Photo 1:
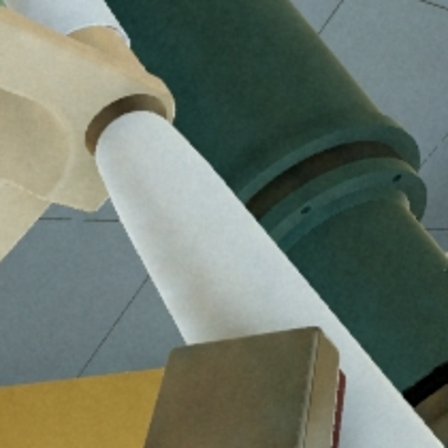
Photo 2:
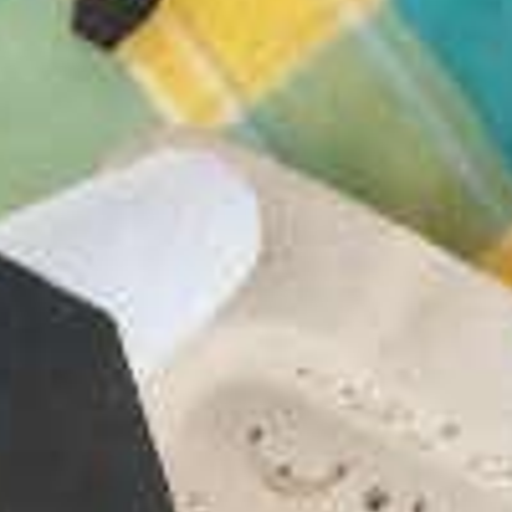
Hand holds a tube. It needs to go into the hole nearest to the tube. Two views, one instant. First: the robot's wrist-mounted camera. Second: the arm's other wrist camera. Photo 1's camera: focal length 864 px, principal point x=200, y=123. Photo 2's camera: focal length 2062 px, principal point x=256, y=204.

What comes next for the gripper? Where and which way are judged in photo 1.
Swing the tube's back end 21.4 degrees away from the camera, pivoting on its leading end. Then slide it straight in.
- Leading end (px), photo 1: x=135, y=149
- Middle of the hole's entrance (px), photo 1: x=126, y=127
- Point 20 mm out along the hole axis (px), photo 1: x=173, y=206
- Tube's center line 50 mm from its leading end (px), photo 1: x=245, y=311
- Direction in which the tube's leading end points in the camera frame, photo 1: [-0.35, -0.40, 0.85]
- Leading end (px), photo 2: x=187, y=229
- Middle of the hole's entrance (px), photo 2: x=181, y=227
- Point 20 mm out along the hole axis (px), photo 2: x=180, y=226
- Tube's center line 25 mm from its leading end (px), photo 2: x=98, y=283
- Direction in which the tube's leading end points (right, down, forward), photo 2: [0.28, -0.18, 0.94]
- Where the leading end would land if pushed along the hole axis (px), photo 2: x=186, y=229
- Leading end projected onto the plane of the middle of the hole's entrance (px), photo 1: x=124, y=130
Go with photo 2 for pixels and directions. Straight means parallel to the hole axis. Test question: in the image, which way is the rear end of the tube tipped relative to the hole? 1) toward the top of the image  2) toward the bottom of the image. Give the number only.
2
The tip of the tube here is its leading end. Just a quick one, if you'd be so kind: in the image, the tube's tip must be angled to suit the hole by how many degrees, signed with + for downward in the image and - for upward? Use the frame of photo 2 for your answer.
+11.2°
